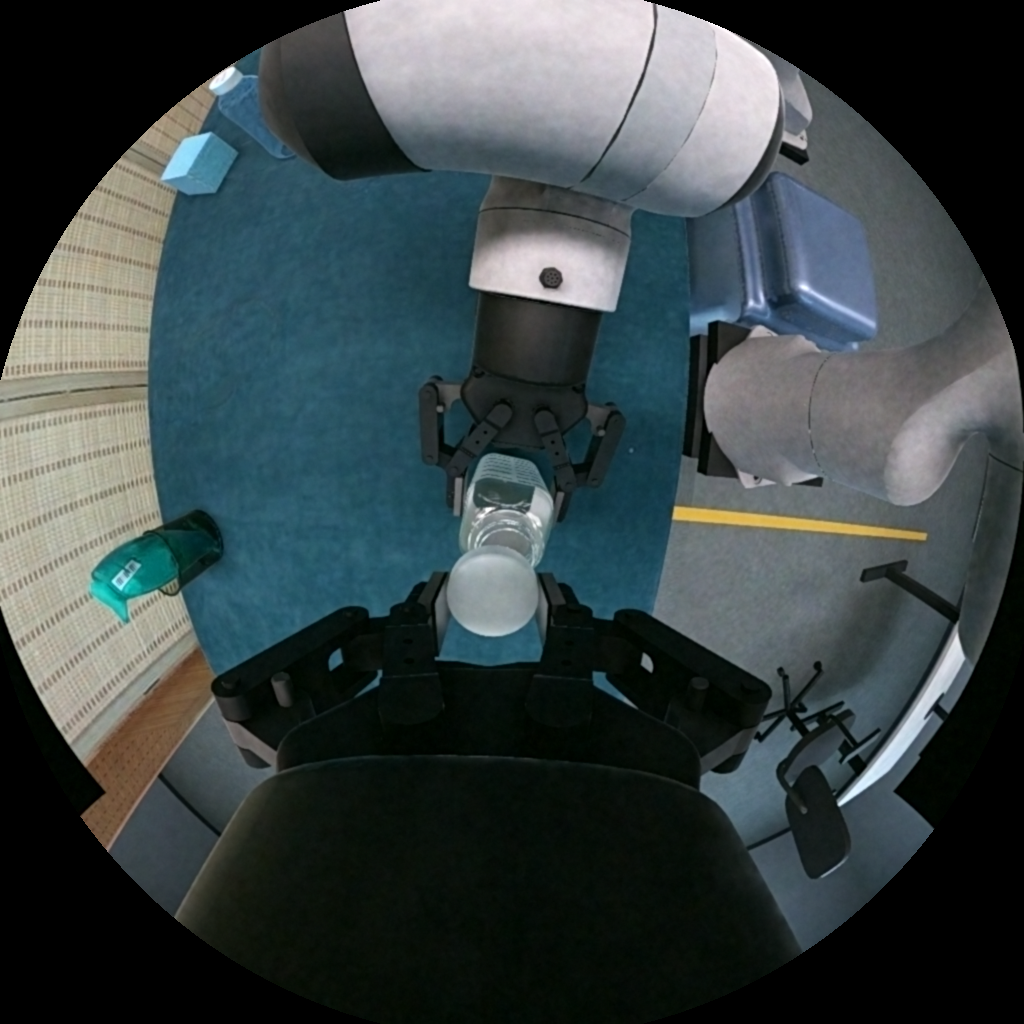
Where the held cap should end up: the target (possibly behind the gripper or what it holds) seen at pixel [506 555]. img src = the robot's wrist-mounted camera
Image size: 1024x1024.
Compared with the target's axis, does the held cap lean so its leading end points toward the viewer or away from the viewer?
away

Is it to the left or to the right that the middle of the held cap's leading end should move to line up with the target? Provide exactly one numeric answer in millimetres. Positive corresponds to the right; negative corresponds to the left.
+6.3

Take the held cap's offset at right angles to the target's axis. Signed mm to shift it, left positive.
-6.3 mm

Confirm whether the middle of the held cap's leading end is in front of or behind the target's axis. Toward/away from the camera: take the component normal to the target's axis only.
in front

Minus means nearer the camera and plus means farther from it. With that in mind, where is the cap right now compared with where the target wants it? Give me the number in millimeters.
-3.2 mm

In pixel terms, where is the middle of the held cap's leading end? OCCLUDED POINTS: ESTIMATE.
[493, 586]

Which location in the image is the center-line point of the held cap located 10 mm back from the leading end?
[492, 596]

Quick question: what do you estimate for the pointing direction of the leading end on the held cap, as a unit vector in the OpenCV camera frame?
[-0.03, -0.22, 0.98]

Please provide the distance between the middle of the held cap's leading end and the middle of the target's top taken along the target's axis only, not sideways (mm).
40.4 mm

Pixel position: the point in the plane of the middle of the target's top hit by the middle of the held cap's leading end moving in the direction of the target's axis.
[494, 550]

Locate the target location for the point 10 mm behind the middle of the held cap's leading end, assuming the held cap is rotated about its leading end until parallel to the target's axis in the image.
[492, 598]
